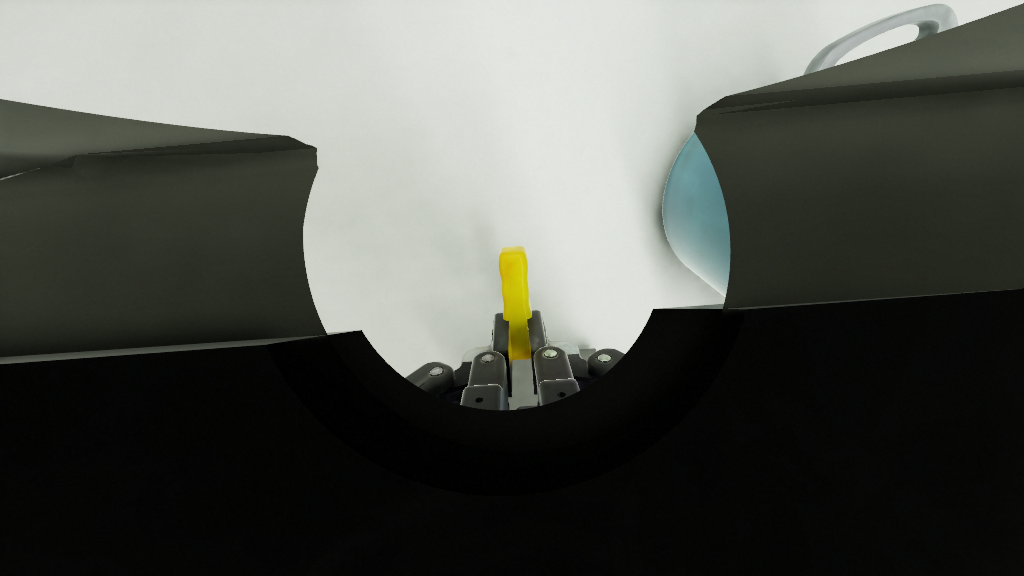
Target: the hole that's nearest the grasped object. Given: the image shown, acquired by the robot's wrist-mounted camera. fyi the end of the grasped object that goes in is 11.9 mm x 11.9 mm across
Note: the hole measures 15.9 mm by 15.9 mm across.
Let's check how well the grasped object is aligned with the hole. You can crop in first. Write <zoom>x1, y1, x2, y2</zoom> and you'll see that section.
<zoom>400, 220, 650, 470</zoom>
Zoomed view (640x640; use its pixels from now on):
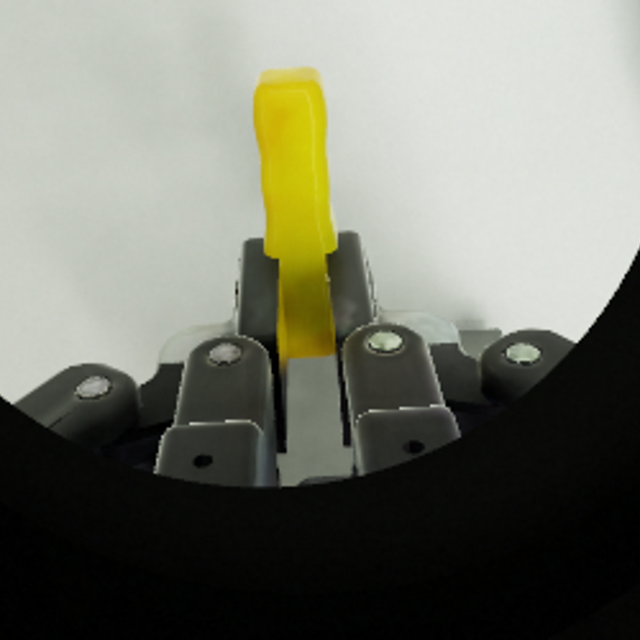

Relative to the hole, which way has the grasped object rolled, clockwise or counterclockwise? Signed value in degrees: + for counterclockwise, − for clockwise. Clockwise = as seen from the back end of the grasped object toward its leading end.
-1

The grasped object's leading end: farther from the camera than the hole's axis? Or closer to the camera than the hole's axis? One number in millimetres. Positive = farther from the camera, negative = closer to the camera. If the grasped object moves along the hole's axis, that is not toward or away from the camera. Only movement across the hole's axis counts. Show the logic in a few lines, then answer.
Leading end at (309, 346), hole at (335, 502)
Gap along the axis ≈ 34.5 mm
Pushed straight in, it lands at (322, 491)
Its miss has a component of 12.1 px farther from the camera
Scale that way ≈ 3.48 px/mm
Offset = 12.1 / 3.48 = 3.5 mm
Answer: 3.5

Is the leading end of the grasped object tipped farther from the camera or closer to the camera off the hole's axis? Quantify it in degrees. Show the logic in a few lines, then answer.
Leading end at (309, 346)
50 mm back along its center line: (289, 93)
If it were straight, that would be at (287, 93)
The difference has a component of 0.4 px farther from the camera
At about 2.03 px/mm, that's 0.4 / 2.03 = 0.2 mm
Its back end leans asin(0.2 / 50) = 0° that way
Answer: 0°

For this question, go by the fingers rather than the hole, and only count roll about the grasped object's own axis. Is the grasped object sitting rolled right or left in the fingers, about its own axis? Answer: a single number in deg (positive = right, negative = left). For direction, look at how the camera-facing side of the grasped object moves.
-3
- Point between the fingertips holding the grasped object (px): (303, 284)
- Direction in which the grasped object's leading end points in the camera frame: [0.08, 0.91, 0.40]
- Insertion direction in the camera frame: [0.08, 0.91, 0.41]
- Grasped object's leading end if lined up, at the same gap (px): (323, 355)
